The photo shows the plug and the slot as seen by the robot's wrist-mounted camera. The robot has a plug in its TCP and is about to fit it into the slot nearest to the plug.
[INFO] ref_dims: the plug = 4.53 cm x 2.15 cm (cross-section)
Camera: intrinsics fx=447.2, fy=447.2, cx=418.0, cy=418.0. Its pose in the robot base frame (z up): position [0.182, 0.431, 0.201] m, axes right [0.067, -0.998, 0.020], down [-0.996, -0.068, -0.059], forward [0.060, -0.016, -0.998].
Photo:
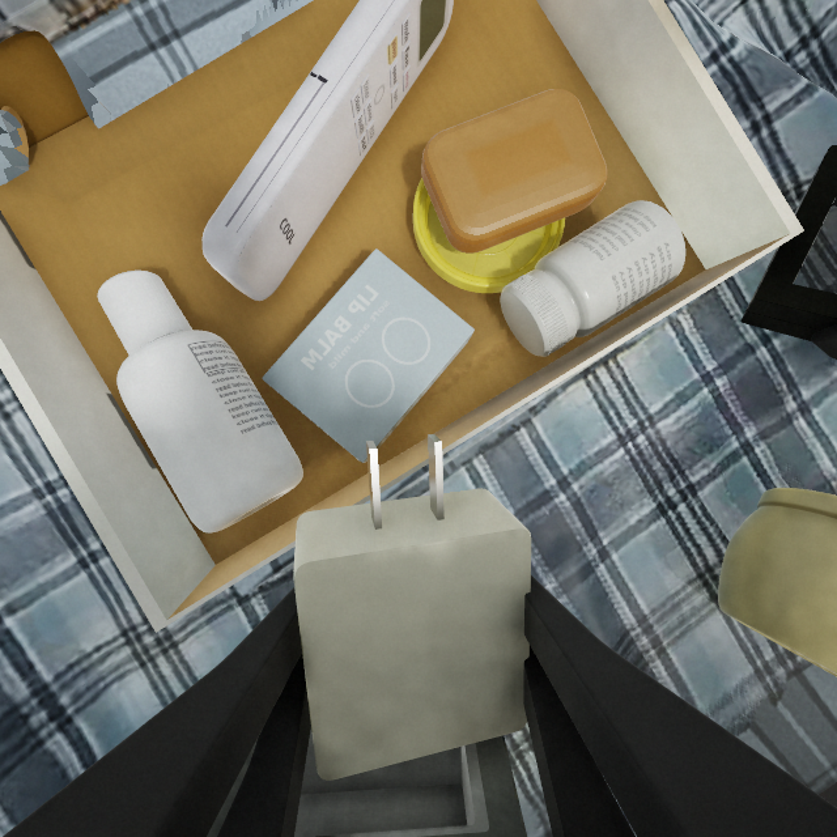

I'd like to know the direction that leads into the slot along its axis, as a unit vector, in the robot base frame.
[-0.94, -0.11, -0.34]
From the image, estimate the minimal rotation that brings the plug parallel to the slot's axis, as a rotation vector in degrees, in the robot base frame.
[0, -3, 0]
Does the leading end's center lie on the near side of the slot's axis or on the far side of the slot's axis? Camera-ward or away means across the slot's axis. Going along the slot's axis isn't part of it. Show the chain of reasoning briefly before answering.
Leading end at (417, 713), slot at (365, 773)
Gap along the axis ≈ 13.0 mm
Pushed straight in, it lands at (419, 755)
Its miss has a component of 9.0 px to the far side
Scale that way ≈ 4.31 px/mm
Offset = 9.0 / 4.31 = 2.1 mm
Answer: far side
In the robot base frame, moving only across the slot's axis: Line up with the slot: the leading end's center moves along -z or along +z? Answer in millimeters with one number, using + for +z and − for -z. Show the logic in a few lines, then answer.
Move right ≈ -12.9 mm, along [0.15, -0.99, -0.09]
Move to the far side ≈ -2.1 mm, along [0.32, 0.13, -0.94]
z: -12.9 × -0.09 + -2.1 × -0.94 = 3.1 mm
Answer: 3.1
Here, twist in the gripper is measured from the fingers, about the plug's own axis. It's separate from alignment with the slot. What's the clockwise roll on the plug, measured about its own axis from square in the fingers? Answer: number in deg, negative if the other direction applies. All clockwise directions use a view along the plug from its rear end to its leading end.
-12
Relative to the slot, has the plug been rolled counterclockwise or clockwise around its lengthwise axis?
counterclockwise
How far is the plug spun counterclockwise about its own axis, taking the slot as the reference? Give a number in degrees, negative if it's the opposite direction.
11
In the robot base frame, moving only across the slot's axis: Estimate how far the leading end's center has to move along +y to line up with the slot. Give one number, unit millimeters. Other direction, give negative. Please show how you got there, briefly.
Move right ≈ -12.9 mm, along [0.15, -0.99, -0.09]
Move to the far side ≈ -2.1 mm, along [0.32, 0.13, -0.94]
y: -12.9 × -0.99 + -2.1 × 0.13 = 12.5 mm
Answer: 12.5
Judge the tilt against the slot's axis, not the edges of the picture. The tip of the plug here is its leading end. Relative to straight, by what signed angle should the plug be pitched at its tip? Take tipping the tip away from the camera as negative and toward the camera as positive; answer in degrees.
-3°
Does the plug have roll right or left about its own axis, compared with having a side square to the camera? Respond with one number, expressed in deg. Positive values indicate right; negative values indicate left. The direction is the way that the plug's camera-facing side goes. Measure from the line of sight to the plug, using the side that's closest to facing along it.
11
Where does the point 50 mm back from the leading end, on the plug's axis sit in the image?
(407, 514)
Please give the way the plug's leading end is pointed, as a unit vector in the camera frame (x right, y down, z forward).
[0.04, 0.97, 0.23]
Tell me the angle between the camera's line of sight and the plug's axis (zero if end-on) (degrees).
43°
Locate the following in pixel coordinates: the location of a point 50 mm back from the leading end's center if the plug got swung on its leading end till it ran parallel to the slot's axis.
(407, 520)
